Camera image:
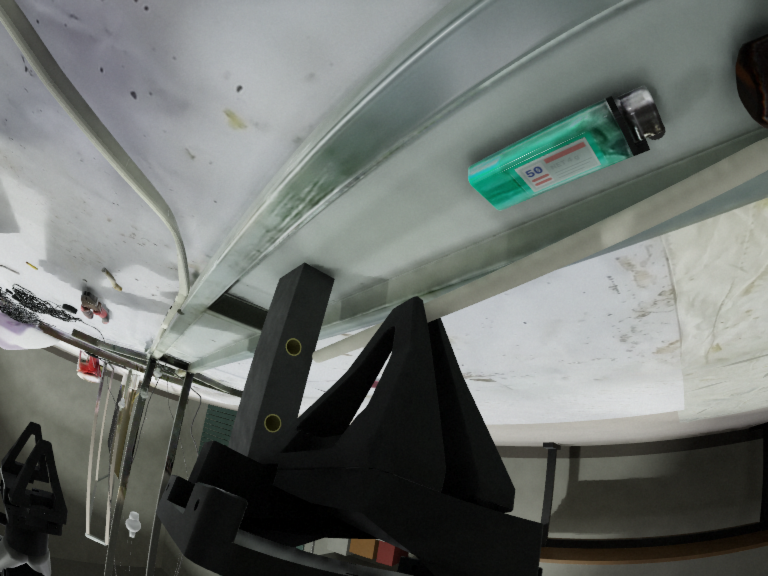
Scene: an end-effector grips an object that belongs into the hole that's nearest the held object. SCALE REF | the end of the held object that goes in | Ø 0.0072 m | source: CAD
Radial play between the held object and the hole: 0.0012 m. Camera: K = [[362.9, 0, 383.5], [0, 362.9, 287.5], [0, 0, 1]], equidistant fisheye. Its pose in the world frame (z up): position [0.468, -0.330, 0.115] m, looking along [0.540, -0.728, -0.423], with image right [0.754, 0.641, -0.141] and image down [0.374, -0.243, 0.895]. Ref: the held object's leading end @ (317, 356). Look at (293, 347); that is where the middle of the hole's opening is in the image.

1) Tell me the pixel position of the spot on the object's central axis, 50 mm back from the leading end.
(367, 337)

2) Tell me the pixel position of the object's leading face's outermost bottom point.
(319, 363)

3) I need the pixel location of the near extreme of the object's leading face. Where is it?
(311, 358)

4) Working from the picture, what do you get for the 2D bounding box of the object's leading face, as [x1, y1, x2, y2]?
[311, 350, 323, 363]

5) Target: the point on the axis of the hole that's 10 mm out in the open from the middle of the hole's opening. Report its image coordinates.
(300, 345)

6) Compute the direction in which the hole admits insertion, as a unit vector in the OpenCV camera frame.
[-0.64, 0.24, 0.73]

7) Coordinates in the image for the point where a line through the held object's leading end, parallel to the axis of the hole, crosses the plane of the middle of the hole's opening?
(294, 360)

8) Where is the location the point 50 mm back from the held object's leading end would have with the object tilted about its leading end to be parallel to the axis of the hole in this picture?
(371, 346)

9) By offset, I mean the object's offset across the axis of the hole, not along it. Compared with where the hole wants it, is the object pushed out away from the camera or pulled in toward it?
Pulled in

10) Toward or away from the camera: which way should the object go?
Away from the camera

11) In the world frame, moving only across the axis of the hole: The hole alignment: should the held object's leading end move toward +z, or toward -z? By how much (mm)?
-z, 8.5 mm

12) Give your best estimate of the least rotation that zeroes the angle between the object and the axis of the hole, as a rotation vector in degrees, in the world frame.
[4, 0, -4]

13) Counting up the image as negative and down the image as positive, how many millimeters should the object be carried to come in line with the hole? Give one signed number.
-8.8 mm

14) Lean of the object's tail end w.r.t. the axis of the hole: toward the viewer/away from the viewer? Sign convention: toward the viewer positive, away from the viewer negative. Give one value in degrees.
1

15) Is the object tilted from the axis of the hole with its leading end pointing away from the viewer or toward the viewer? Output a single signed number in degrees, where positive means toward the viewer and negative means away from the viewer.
-1

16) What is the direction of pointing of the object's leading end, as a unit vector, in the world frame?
[0.07, -1.00, 0.07]

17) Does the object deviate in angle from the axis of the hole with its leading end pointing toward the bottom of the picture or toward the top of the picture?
down
